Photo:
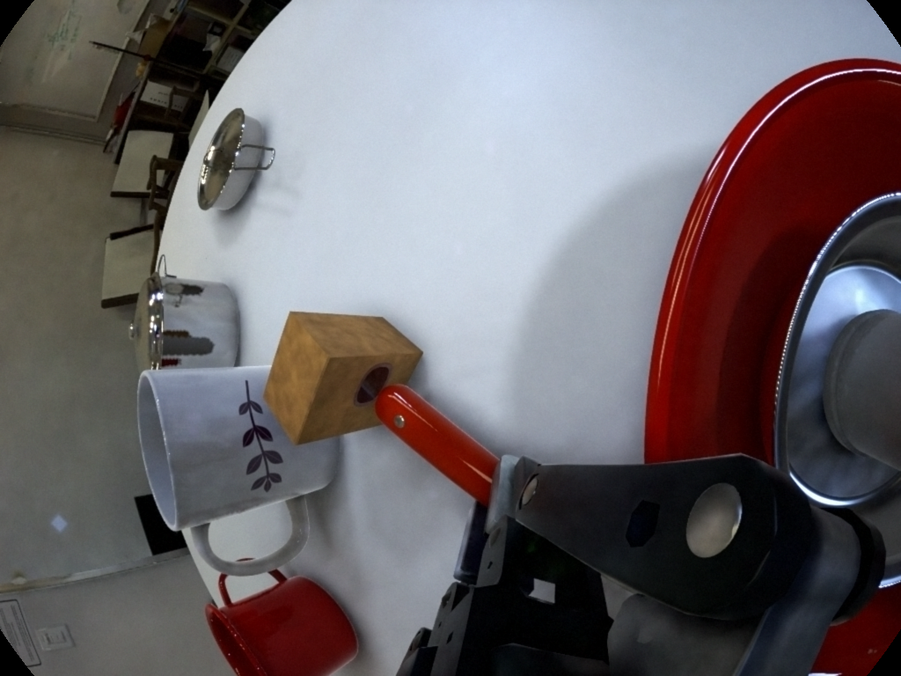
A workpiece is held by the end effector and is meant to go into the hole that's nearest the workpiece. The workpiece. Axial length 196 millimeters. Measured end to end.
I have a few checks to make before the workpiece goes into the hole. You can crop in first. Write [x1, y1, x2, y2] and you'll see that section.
[330, 290, 530, 490]
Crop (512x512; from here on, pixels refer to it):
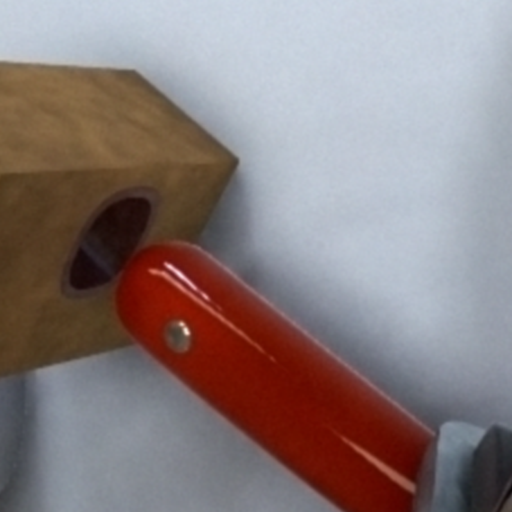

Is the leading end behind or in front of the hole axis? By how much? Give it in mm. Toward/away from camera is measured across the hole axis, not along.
behind, 0.1 mm

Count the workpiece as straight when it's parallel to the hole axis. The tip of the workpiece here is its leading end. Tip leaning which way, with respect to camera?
Away from the camera.

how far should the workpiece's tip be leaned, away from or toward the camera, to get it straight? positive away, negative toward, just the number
-4°

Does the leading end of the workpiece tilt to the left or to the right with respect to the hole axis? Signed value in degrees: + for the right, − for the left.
-4

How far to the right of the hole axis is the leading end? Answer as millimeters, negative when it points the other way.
0.2
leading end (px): [134, 267]
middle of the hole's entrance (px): [110, 244]
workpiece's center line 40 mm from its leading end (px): [324, 422]
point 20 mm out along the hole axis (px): [190, 325]
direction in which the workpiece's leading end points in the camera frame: [-0.74, -0.47, 0.49]
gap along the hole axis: 6.1 mm
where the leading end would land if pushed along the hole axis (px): [111, 243]
